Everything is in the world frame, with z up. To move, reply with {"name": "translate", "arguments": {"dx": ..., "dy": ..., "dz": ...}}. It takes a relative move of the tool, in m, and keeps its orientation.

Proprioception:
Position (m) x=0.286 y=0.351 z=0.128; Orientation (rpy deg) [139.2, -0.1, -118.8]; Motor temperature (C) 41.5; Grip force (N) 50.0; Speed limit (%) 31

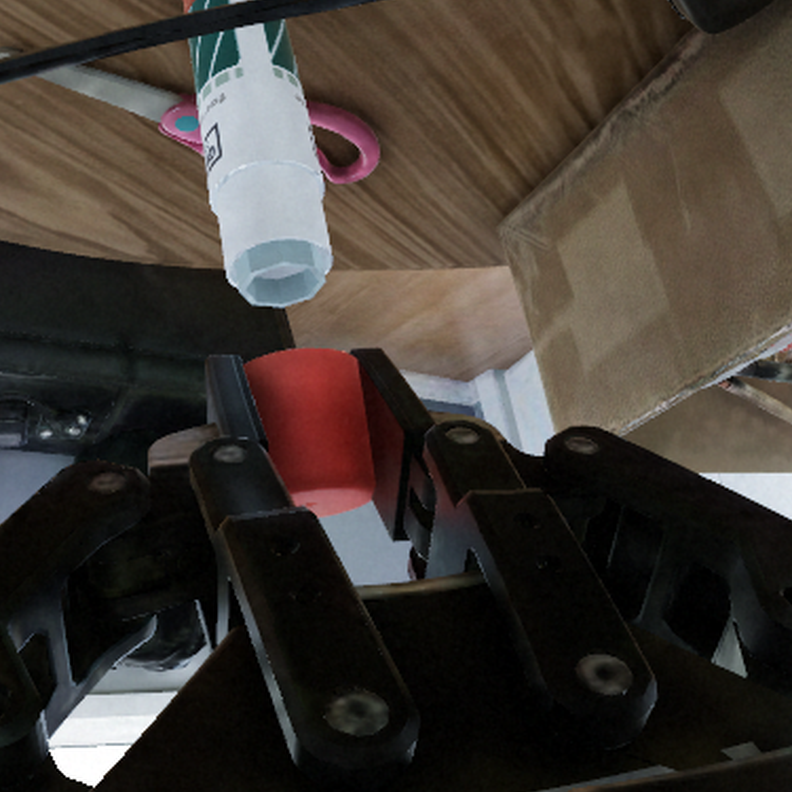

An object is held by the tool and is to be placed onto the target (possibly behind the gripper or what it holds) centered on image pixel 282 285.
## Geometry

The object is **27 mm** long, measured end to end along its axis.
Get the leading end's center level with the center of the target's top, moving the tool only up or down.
{"name": "translate", "arguments": {"dx": 0.000, "dy": 0.000, "dz": -0.023}}
